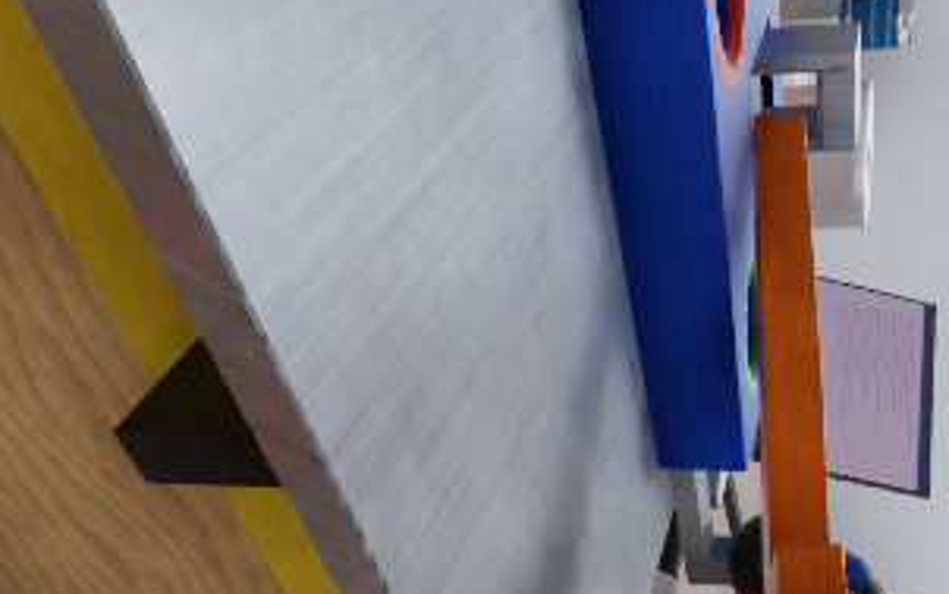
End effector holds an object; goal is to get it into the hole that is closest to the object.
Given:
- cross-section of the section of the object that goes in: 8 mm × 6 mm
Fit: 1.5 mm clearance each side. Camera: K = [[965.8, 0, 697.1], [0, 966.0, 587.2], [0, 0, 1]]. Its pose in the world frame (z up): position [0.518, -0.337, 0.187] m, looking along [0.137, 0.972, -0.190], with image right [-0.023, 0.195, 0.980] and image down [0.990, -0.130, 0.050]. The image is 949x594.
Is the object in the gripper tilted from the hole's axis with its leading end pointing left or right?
left
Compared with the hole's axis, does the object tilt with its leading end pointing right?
no
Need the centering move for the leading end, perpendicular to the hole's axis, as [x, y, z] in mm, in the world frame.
[1.3, 1.1, -0.5]
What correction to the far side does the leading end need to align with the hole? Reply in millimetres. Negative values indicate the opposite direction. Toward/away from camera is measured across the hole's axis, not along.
+1.7
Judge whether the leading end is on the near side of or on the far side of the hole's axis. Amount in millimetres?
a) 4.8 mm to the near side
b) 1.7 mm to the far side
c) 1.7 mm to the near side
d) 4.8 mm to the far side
c
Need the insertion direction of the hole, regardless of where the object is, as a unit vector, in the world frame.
[-0.63, 0.78, 0.00]
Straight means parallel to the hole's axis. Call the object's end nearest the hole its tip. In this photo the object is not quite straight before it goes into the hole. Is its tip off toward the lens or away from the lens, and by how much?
Toward the lens, 24°
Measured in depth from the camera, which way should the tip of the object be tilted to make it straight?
Away from the camera
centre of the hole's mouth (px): x=783, y=106
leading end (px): x=778, y=124
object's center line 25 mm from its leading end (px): x=782, y=258
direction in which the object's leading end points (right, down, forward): [0.00, -0.96, 0.29]
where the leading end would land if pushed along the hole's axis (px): x=786, y=95
